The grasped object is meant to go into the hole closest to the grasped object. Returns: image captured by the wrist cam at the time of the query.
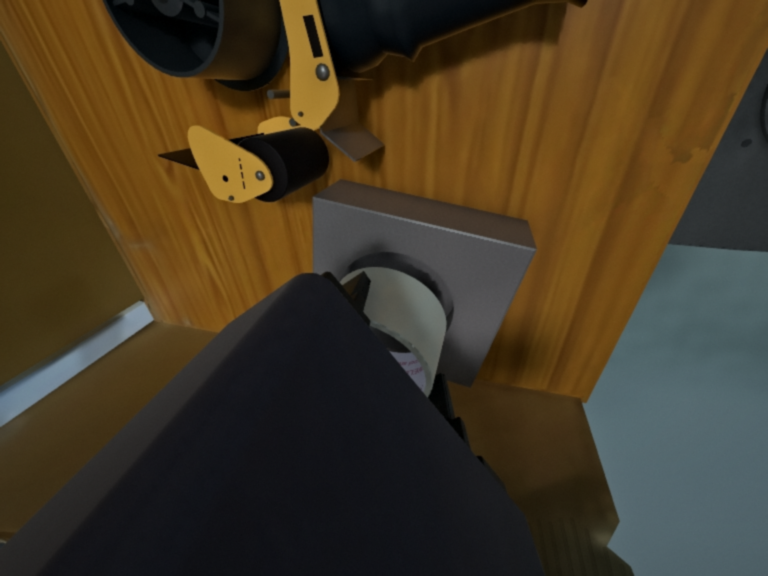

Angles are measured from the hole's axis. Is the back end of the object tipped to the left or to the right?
left
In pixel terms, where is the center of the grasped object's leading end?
(387, 315)
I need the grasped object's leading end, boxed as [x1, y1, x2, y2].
[334, 266, 446, 356]
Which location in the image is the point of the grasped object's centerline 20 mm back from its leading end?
(378, 335)
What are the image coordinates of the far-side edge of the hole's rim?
(376, 344)
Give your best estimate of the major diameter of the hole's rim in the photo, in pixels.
120 px
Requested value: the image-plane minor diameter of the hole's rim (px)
93 px
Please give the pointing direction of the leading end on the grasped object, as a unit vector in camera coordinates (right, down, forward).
[0.32, -0.59, 0.74]
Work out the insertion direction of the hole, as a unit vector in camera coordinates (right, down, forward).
[0.27, -0.53, 0.81]
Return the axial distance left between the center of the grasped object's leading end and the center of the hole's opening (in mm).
11.9 mm
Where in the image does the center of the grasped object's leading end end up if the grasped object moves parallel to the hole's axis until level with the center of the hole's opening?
(391, 306)
